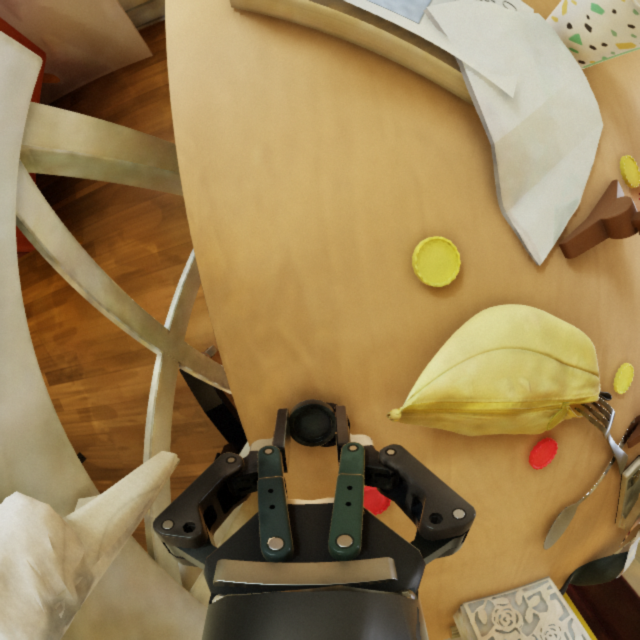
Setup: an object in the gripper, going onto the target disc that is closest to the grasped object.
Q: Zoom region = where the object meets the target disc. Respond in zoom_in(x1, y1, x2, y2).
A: zoom_in(250, 360, 400, 510)
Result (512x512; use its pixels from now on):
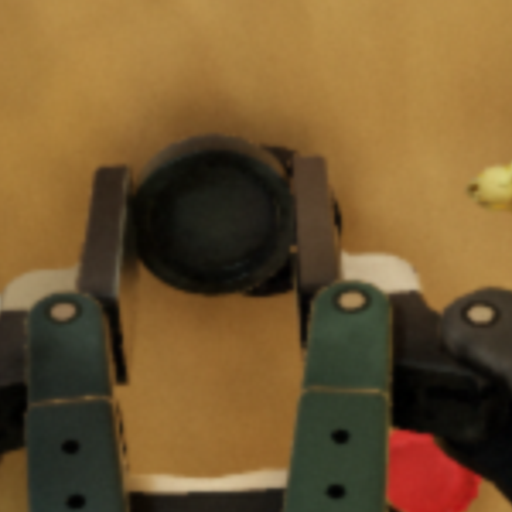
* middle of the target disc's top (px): (261,231)
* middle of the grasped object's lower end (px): (212,207)
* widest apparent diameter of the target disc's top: 161 px
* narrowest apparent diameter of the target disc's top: 136 px
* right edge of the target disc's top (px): (343,225)
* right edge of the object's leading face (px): (295,200)
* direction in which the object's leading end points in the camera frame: [-0.05, -0.19, 0.98]
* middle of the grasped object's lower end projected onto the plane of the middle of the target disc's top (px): (212,199)

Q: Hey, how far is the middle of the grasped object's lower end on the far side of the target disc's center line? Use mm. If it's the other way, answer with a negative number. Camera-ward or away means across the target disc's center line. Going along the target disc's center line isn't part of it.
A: -8.0

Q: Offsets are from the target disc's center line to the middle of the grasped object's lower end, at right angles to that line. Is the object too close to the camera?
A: Yes.
